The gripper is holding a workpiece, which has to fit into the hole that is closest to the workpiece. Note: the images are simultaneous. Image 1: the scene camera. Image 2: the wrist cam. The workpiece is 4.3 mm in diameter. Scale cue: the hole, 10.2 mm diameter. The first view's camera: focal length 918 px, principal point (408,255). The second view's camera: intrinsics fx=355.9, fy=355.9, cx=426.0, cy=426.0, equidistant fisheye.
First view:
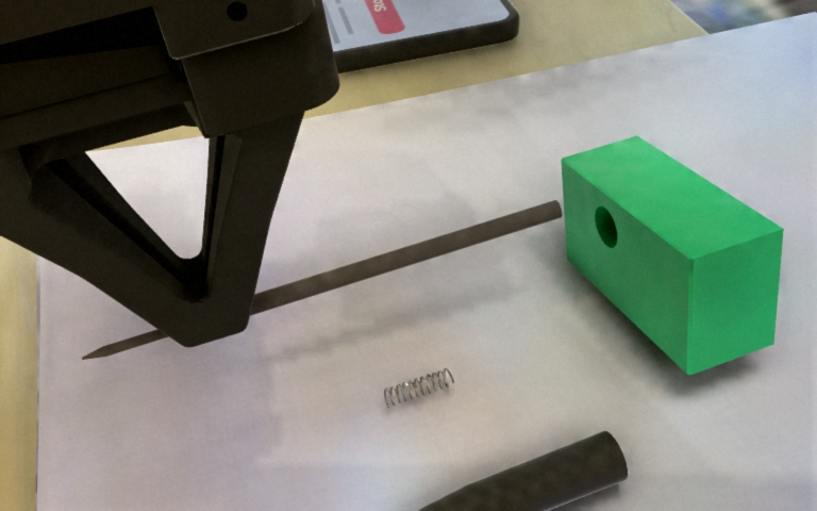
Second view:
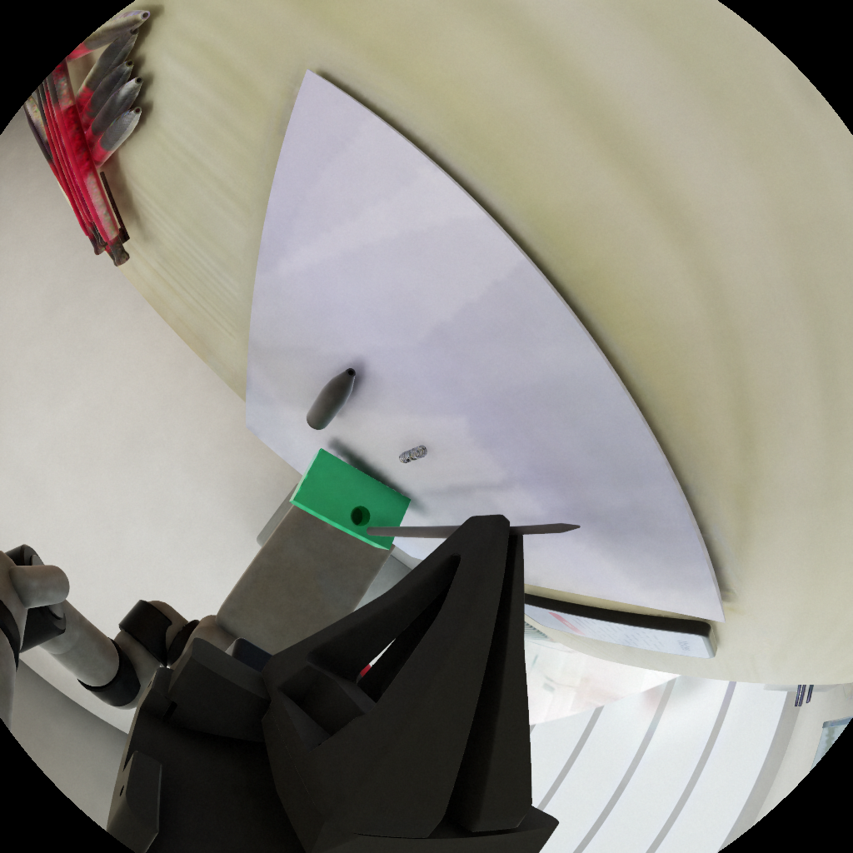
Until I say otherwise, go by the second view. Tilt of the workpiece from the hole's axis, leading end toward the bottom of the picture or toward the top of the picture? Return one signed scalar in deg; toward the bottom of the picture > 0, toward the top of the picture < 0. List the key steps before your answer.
Leading end at (370,530)
50 mm back along its center line: (428,532)
If it were straight, that would be at (416,534)
The difference has a component of 2.1 px toward the top of the picture
At about 2.79 px/mm, that's 2.1 / 2.79 = 0.8 mm
Its rear end leans asin(0.8 / 50) = 1° that way, so its leading end points toward the bottom of the picture
Answer: +1

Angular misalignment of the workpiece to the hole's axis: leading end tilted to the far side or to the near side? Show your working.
Leading end at (370,530)
50 mm back along its center line: (428,532)
If it were straight, that would be at (416,534)
The difference has a component of 12.5 px to the far side
At about 2.53 px/mm, that's 12.5 / 2.53 = 4.9 mm
Its rear end leans asin(4.9 / 50) = 6° that way, so its leading end points to the near side
Answer: Near side

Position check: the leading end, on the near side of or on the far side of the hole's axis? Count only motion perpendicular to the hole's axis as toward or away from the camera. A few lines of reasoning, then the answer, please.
The second view: leading end at (370,530), hole at (360,516)
The first view: leading end at (558,208), hole at (606,227)
Let g be the gap along the axis, d the offset away from the second view's camera, and s the offset downward in the second view
s ≈ 7.1 mm
In the second view it looks 4.5 mm out along the axis: 0.29 g + 0.95 d - 0.06 s = 4.5
In the first view it looks 9.0 mm out along the axis: 0.91 g + 0.41 d - 0.07 s = 9.0
Solving: g = 9.4 mm, d = 2.3 mm
Answer: Far side

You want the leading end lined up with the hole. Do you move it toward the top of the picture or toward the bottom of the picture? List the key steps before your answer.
Leading end at (370,530), hole at (360,516)
Gap along the axis ≈ 9.4 mm
Pushed straight in, it lands at (364,530)
Its miss has a component of 14.1 px toward the bottom of the picture
Scale that way ≈ 1.98 px/mm
Offset = 14.1 / 1.98 = 7.1 mm
Answer: Up
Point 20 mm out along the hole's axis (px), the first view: (528,251)
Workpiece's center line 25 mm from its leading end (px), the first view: (457,240)
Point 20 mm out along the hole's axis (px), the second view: (373,515)
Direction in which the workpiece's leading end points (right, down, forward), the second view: [-0.55, 0.24, 0.80]
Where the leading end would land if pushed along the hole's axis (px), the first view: (594,197)

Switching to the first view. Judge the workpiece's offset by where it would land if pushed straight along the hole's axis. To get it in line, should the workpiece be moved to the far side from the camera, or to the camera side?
To the camera side, 1.3 mm.
